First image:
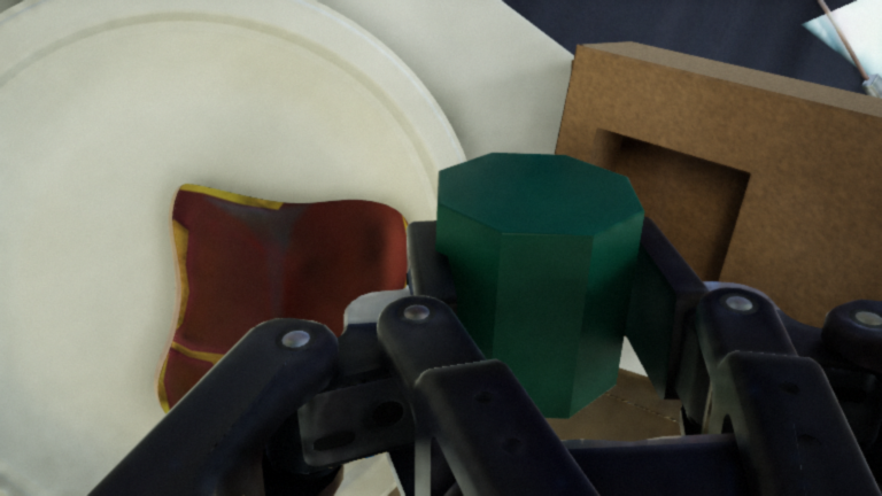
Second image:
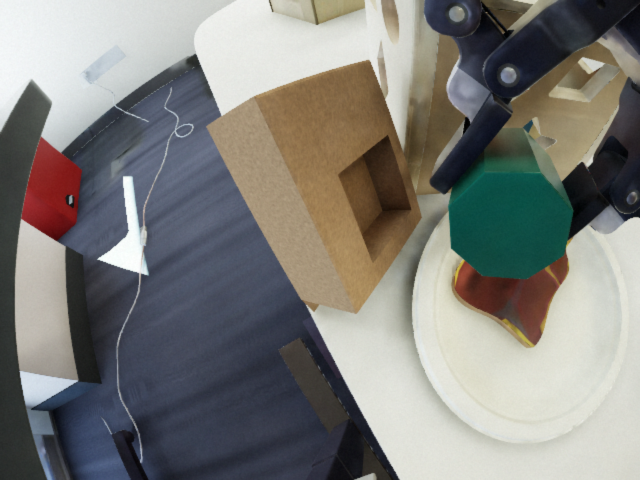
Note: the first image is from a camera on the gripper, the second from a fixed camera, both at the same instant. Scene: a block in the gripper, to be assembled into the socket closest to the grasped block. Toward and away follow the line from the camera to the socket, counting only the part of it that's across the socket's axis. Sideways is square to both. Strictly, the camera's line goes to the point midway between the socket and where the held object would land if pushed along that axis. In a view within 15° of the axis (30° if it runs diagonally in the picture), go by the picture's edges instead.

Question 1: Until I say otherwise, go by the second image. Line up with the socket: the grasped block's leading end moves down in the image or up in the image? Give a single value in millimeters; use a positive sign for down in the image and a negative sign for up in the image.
-1.5
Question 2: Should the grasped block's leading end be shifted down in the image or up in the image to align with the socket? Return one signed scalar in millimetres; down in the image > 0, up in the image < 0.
-1.5
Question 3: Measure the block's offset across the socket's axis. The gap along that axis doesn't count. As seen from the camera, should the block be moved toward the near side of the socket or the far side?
far
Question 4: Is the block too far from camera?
No
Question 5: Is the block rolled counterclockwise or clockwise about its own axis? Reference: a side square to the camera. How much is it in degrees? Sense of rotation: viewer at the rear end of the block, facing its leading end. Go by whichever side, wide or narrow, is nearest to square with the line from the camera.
30° counterclockwise
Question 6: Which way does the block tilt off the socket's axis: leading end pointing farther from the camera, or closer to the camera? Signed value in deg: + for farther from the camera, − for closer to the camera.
-11
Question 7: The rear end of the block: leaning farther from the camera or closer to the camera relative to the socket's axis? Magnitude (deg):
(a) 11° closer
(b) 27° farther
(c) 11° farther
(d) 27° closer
c
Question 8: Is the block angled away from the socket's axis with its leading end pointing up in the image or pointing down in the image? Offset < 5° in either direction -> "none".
none
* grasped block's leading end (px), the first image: [584, 250]
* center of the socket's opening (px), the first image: [648, 229]
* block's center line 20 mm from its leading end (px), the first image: [524, 281]
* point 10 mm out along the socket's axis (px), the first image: [631, 237]
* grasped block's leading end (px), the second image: [456, 196]
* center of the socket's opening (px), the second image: [381, 195]
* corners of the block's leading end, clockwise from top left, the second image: [458, 151], [461, 192], [450, 252], [447, 202]
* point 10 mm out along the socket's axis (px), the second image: [402, 194]
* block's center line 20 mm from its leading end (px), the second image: [510, 197]
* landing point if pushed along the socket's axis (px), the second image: [380, 199]
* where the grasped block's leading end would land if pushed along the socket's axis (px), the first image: [647, 221]
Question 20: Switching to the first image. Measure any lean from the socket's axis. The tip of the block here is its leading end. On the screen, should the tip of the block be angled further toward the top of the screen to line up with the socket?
No
